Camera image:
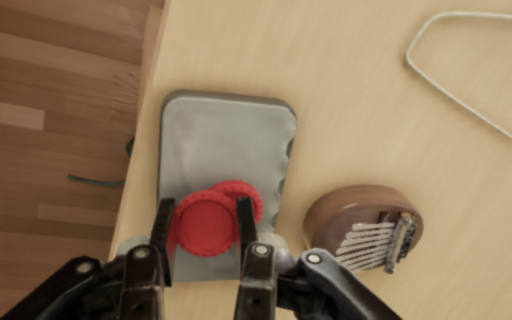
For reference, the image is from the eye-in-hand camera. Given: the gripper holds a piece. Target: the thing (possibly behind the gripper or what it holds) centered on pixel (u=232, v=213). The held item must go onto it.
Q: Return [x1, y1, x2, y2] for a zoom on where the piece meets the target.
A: [60, 90, 290, 320]
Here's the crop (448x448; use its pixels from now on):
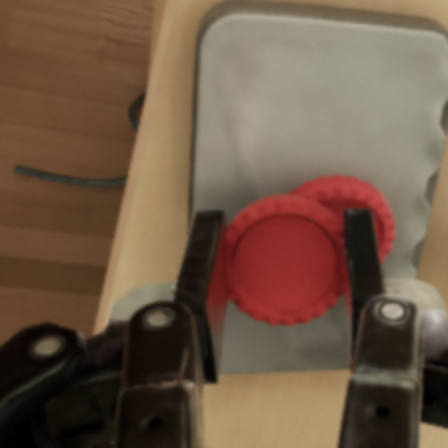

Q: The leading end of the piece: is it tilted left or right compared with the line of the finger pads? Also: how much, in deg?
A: 0 degrees

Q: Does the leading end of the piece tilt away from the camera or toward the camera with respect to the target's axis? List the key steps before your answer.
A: Leading end at (286,255)
10 mm back along its center line: (284,271)
If it were straight, that would be at (290,281)
The difference has a component of 10.0 px toward the camera
At about 3.3 px/mm, that's 10.0 / 3.3 = 3.0 mm
Its back end leans asin(3.0 / 10) = 17° that way, so its leading end points away from the camera
So: away

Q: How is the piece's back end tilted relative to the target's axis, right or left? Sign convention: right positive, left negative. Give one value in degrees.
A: -5

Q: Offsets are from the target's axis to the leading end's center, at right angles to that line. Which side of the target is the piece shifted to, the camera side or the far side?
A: The camera side, 3.2 mm.

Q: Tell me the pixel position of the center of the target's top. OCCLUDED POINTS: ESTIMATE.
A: (335,240)

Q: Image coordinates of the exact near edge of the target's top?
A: (324,189)

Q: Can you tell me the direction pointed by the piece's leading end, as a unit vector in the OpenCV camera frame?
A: [-0.08, -0.23, 0.97]

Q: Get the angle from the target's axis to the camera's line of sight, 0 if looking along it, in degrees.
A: 38

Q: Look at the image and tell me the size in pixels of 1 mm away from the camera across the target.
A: 3.1

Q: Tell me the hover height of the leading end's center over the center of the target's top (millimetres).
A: 5.3

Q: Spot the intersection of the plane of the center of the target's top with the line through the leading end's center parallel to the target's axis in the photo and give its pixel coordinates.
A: (283,242)
